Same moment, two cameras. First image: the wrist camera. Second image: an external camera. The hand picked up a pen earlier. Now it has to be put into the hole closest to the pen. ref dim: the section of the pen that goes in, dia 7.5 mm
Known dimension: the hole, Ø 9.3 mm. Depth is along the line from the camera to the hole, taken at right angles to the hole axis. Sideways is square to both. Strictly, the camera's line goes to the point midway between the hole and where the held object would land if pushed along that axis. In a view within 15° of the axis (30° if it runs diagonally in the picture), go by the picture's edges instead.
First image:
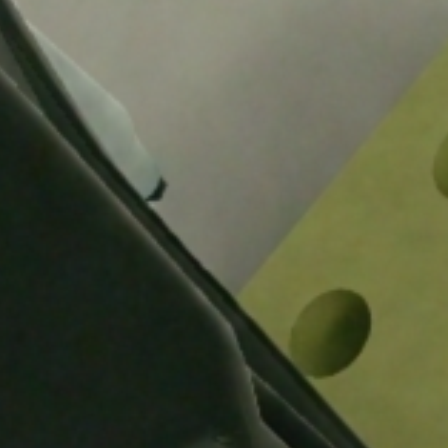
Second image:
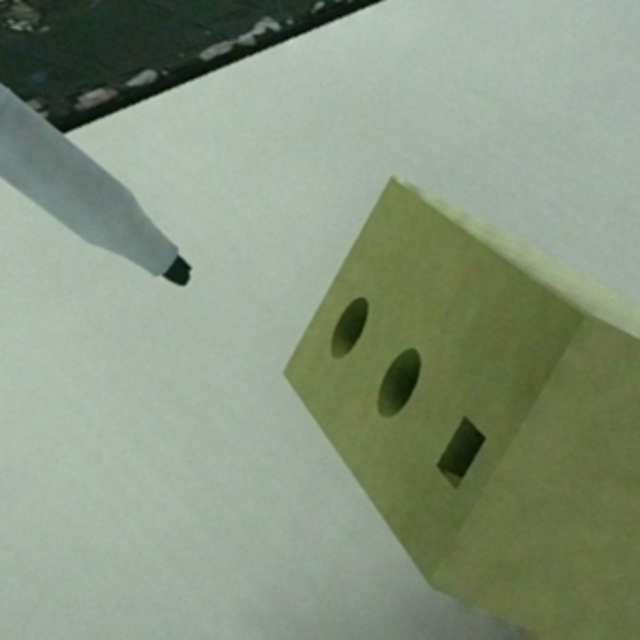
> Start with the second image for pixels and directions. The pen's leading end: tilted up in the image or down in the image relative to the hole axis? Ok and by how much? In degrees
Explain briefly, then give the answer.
Leading end at (192, 282)
20 mm back along its center line: (59, 178)
If it were straight, that would be at (39, 210)
The difference has a component of 37.7 px up in the image
At about 8.79 px/mm, that's 37.7 / 8.79 = 4.3 mm
Its back end leans asin(4.3 / 20) = 12° that way, so its leading end points down in the image
=> 12 degrees down
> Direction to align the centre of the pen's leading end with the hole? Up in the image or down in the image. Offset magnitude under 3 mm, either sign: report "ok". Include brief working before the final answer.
Leading end at (192, 282), hole at (398, 383)
Gap along the axis ≈ 29.2 mm
Pushed straight in, it lands at (397, 379)
Its miss has a component of 2.6 px up in the image
Scale that way ≈ 8.16 px/mm
Offset = 2.6 / 8.16 = 0.3 mm
=> ok
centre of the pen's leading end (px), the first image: (157, 194)
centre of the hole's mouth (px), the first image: (330, 333)
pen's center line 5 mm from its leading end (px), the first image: (131, 174)
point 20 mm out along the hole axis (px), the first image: (210, 244)
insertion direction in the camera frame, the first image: [0.47, 0.43, 0.77]
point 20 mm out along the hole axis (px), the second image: (259, 317)
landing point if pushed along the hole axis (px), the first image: (335, 328)
